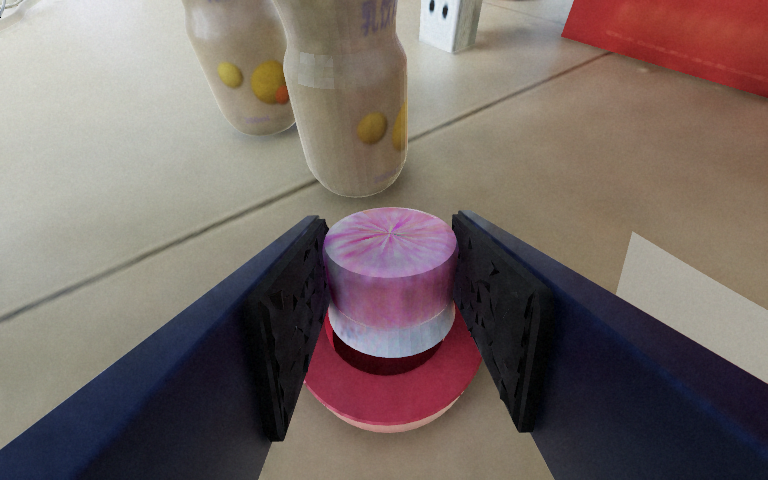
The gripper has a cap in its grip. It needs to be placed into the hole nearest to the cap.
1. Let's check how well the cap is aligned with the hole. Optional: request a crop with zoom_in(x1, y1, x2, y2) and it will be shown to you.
zoom_in(230, 150, 540, 460)
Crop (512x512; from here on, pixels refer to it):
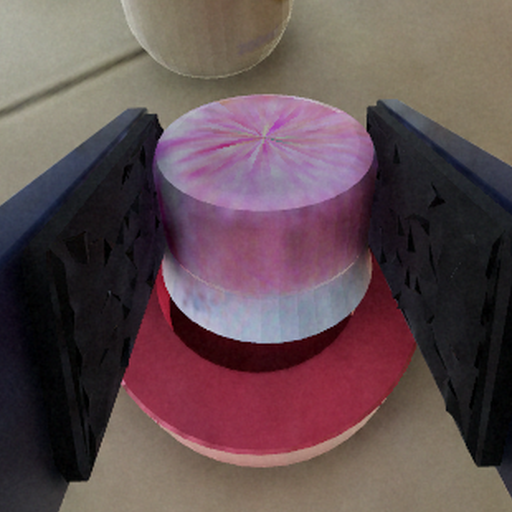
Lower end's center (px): [266, 252]
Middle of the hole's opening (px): [257, 263]
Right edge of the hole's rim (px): [359, 257]
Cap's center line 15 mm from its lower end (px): [265, 189]
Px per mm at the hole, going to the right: 4.9
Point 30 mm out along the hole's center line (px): [251, 180]
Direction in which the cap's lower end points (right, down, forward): [0.02, 0.84, 0.54]
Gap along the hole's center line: 9 mm
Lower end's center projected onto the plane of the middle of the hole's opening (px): [267, 272]
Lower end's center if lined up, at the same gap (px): [256, 243]
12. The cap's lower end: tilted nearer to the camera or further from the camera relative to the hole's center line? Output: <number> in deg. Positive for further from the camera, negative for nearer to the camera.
-19
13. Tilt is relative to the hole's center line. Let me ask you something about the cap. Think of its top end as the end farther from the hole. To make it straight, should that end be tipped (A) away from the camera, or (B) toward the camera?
B
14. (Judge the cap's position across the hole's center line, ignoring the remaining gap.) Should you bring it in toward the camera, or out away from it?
Out away from it
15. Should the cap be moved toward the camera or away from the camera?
away from the camera
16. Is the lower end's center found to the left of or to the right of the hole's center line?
Right
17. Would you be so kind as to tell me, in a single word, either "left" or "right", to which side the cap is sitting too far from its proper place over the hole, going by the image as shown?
right
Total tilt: 19°
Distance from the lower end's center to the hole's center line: 3 mm
